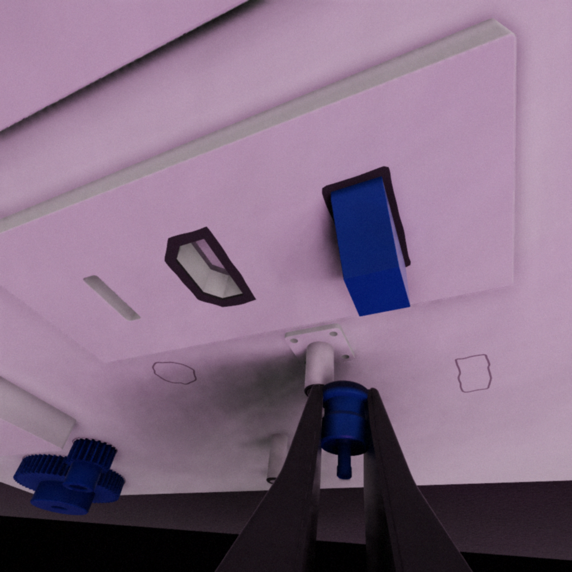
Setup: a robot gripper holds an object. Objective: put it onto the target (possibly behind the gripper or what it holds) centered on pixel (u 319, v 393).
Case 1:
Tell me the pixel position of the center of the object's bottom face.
[344, 392]

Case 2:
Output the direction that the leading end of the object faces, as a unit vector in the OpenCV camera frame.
[0.11, -0.72, 0.68]

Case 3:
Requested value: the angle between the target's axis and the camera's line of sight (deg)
62

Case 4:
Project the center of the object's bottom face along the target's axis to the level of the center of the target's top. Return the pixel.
[344, 390]

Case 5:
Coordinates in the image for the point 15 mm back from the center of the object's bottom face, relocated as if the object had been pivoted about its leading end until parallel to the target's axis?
[346, 448]

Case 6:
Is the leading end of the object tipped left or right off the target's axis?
Right

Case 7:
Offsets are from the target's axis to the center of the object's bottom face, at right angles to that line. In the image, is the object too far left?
No

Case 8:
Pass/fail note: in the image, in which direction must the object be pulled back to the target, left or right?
Left

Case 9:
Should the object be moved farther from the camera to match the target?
Yes

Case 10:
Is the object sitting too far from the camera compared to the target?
No
